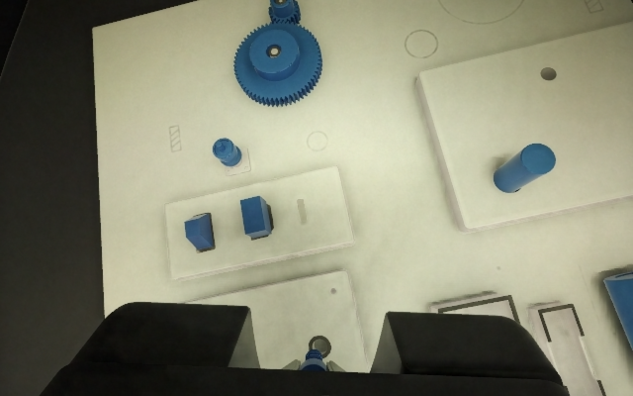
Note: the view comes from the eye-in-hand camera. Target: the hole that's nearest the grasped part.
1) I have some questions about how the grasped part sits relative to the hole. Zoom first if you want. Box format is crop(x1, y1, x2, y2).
crop(270, 296, 370, 396)
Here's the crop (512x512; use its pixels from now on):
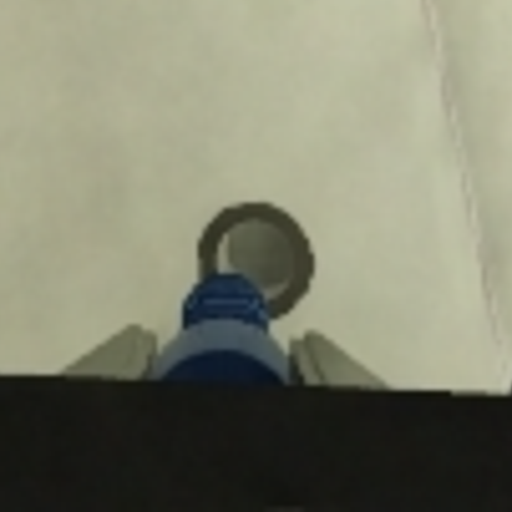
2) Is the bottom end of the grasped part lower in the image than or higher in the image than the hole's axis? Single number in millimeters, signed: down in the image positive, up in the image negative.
-0.1
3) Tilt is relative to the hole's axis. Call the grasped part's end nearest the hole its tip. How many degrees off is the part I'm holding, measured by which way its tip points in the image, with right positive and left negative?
-6°
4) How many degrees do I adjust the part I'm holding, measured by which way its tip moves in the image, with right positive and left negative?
6°
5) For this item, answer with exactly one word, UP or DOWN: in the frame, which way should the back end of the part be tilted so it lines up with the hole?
UP
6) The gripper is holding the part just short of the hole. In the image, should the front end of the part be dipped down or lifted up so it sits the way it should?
down
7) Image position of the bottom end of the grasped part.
(224,316)
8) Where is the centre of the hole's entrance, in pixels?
(255,262)
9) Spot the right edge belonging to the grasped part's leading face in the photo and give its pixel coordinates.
(268,315)
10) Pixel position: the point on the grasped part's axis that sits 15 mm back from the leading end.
(222,374)
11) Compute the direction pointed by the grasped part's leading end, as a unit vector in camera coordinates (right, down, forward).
[0.00, 0.11, 0.99]
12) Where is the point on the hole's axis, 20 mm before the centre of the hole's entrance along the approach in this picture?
(234,298)
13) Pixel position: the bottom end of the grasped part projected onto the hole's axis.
(224,316)
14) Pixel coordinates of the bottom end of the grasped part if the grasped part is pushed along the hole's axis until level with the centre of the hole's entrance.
(255,261)
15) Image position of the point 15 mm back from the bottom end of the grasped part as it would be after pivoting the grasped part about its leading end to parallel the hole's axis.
(204,352)
